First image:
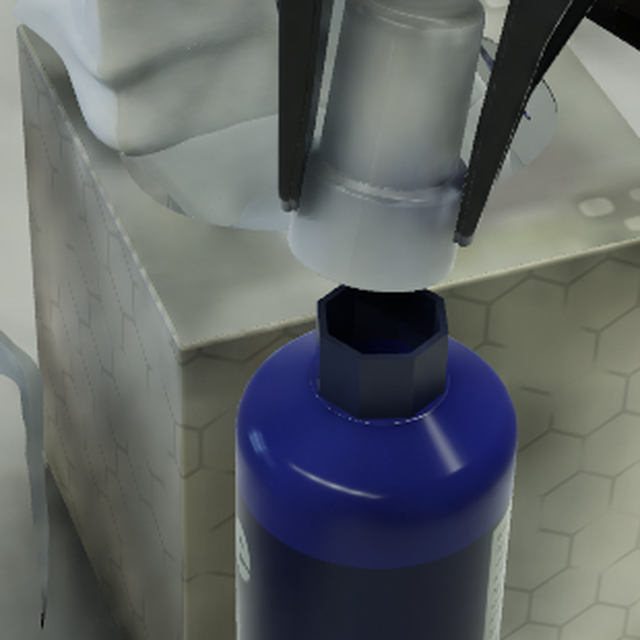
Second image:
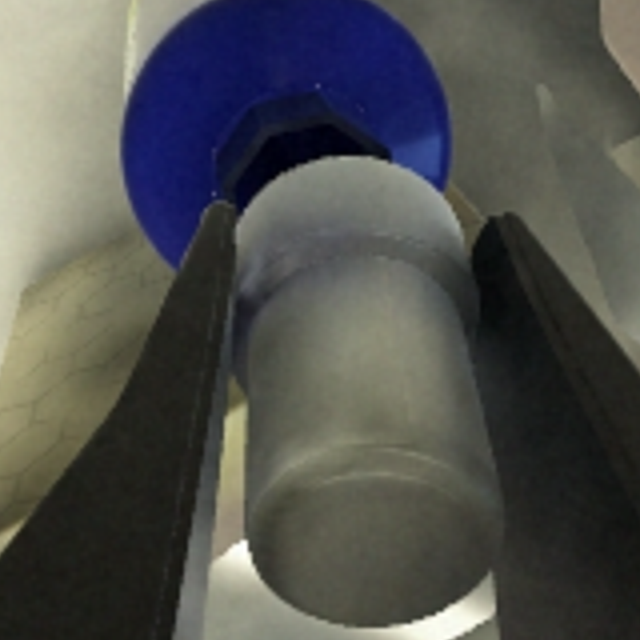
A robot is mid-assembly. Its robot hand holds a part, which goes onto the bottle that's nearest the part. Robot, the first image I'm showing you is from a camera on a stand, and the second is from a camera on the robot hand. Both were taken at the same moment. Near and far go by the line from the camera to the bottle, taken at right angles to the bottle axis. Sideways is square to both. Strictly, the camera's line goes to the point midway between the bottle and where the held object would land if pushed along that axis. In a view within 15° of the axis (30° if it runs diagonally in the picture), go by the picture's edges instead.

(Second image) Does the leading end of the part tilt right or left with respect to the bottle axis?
right
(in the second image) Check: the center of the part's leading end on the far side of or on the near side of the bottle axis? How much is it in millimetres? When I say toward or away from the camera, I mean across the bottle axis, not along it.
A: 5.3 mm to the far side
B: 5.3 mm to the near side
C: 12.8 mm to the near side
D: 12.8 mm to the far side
A
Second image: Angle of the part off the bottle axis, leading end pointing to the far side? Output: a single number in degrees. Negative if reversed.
-7
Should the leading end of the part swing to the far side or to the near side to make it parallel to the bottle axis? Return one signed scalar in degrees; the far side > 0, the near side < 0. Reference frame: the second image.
7
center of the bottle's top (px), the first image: (382, 316)
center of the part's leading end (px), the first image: (370, 251)
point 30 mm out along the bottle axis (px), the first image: (387, 177)
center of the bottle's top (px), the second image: (312, 202)
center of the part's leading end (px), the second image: (346, 261)
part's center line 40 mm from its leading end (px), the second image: (373, 487)
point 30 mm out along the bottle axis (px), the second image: (354, 284)
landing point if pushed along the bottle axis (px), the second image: (332, 235)
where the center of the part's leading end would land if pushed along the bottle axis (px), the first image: (369, 298)
